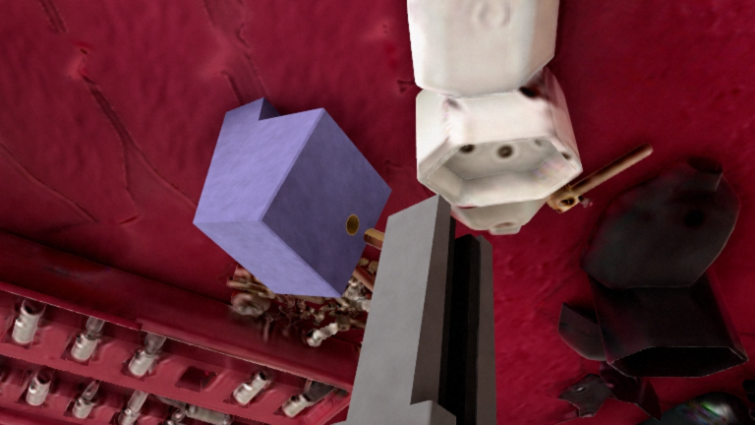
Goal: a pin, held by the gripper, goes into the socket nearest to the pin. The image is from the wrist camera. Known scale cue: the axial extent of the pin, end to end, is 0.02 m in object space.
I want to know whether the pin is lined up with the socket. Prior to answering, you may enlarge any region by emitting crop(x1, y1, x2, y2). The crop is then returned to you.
crop(320, 200, 420, 300)
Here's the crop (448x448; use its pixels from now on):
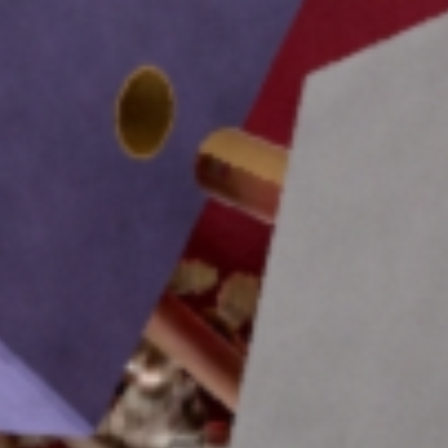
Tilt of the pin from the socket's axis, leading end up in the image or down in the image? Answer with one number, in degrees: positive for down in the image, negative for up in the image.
-16
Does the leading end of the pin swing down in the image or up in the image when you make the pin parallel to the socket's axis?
down
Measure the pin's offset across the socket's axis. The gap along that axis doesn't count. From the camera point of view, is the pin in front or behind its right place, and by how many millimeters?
In front, 2.3 mm
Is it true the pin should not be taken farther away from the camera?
No
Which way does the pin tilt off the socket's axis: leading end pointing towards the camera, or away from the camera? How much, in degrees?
away, 13°
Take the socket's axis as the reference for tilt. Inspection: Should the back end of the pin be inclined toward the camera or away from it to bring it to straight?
The back end should be inclined 13° away from the camera.
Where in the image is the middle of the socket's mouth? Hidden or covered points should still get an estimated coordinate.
(145, 112)
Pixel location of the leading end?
(213, 157)
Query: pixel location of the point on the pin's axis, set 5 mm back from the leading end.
(267, 183)
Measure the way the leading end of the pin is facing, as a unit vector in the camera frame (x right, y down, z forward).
[-0.57, -0.24, 0.79]
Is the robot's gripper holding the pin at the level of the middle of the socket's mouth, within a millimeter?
no
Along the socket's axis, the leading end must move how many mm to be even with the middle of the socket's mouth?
6.9 mm
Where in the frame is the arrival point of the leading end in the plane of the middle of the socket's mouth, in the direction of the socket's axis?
(116, 159)
